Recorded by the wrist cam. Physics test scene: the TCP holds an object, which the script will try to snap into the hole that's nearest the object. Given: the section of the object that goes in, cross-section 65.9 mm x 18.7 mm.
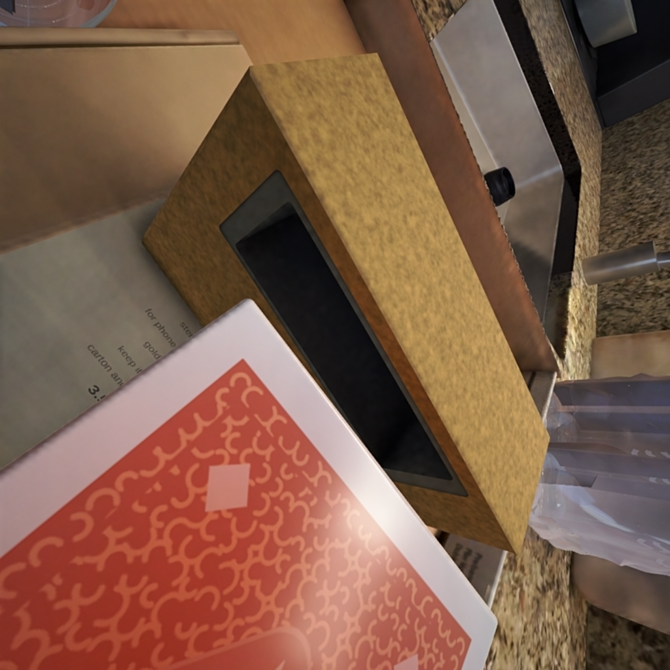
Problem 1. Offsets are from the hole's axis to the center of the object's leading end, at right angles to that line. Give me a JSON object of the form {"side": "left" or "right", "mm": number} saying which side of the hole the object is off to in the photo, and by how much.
{"side": "right", "mm": 14.1}

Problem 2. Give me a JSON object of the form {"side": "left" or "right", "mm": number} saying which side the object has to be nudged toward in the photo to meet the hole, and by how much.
{"side": "left", "mm": 14.1}

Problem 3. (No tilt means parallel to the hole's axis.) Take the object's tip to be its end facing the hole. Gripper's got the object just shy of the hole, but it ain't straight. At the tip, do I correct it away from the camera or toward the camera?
Away

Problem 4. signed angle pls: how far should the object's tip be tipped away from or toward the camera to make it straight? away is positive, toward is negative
+4°

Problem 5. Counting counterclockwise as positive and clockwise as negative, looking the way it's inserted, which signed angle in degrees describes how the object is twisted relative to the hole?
5°

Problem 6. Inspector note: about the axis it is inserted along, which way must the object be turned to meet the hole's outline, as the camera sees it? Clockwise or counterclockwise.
clockwise

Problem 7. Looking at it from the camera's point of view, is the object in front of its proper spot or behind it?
front

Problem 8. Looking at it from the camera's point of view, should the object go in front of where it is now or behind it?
behind
